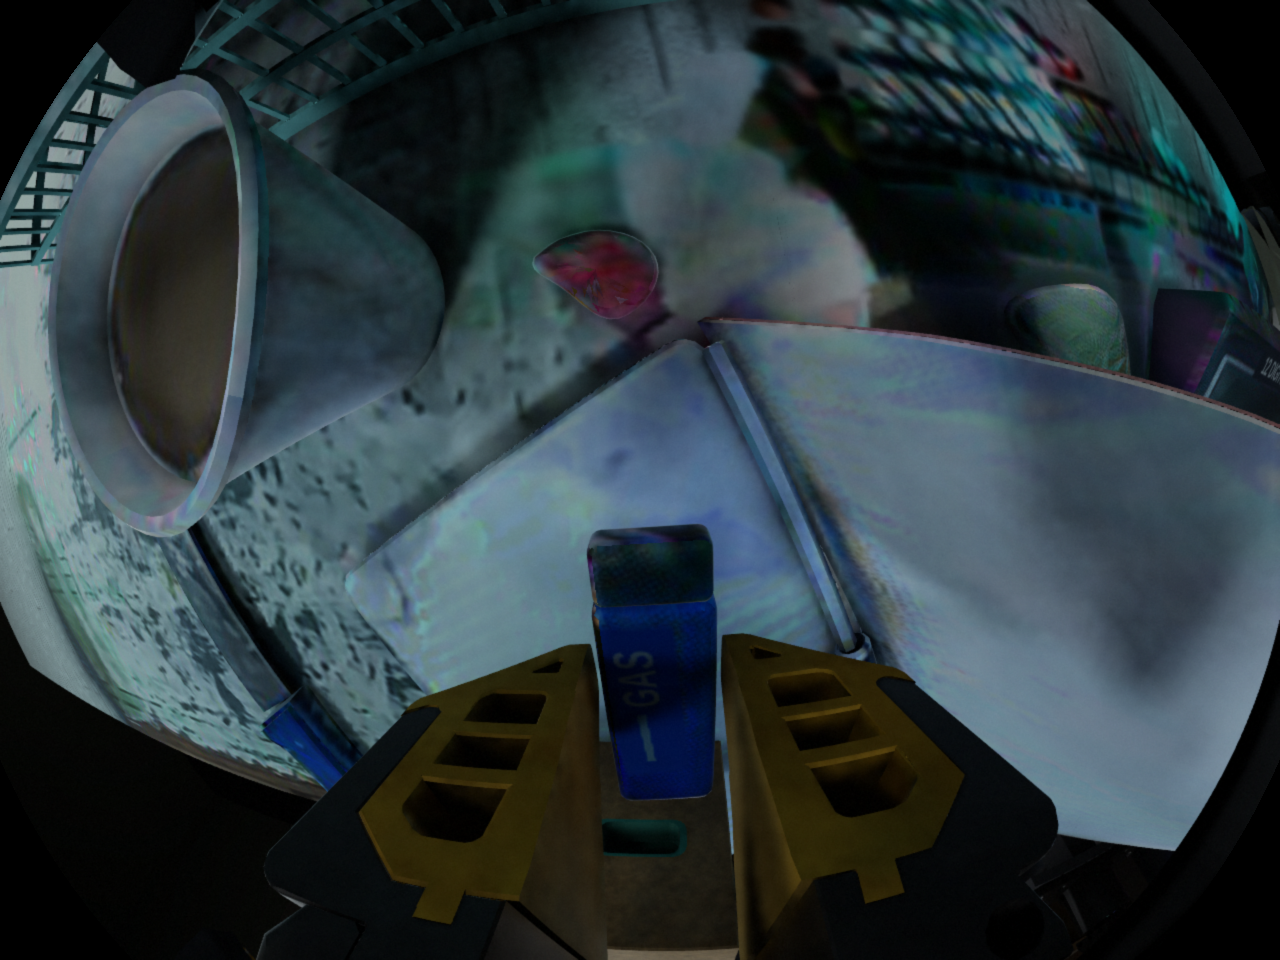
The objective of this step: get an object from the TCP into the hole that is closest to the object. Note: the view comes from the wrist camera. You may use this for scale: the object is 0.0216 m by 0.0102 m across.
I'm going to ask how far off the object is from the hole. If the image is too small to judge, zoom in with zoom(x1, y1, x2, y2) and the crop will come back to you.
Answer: zoom(420, 370, 960, 910)
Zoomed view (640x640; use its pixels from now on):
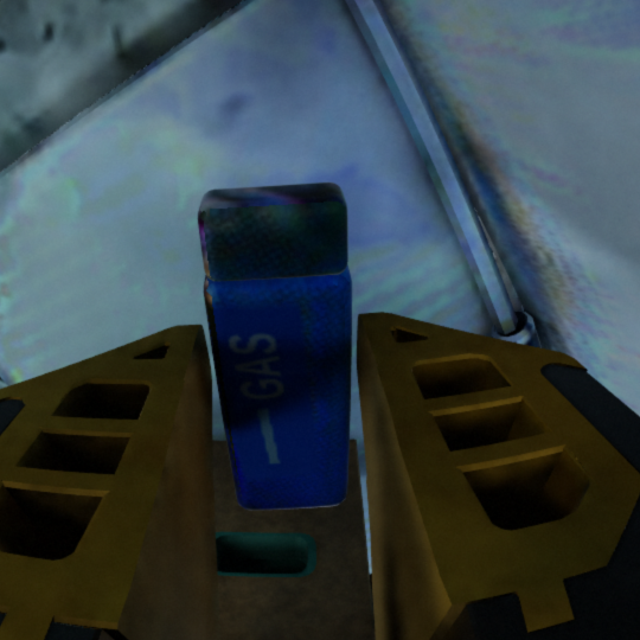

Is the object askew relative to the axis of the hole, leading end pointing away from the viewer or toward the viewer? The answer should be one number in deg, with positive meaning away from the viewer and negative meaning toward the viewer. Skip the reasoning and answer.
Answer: 0

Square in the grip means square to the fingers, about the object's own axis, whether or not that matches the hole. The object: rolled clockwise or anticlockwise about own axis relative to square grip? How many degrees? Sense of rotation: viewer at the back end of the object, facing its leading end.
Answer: 0°

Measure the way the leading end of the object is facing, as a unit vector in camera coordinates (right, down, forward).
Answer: [0.07, 0.95, 0.29]

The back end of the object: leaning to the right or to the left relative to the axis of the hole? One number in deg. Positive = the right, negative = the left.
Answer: -1

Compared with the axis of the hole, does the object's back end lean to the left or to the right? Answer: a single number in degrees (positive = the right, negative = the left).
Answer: -1

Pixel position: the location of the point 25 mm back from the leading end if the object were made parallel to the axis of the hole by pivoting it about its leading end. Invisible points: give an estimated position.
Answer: (289, 412)

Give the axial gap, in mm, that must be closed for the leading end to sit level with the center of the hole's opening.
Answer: 27.7 mm

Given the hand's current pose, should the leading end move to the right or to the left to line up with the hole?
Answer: Left

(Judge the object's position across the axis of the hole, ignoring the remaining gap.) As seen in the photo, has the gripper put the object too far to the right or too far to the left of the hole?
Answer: It has put it too far to the right.

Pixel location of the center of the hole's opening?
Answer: (259, 554)

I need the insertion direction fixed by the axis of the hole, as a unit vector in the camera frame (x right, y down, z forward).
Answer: [0.05, 0.95, 0.30]

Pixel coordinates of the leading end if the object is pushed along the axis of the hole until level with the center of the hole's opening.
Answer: (293, 559)

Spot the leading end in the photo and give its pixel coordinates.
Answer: (292, 494)

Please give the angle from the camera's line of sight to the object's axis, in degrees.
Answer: 36°

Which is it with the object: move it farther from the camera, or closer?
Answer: Move it farther from the camera, 2.1 mm.
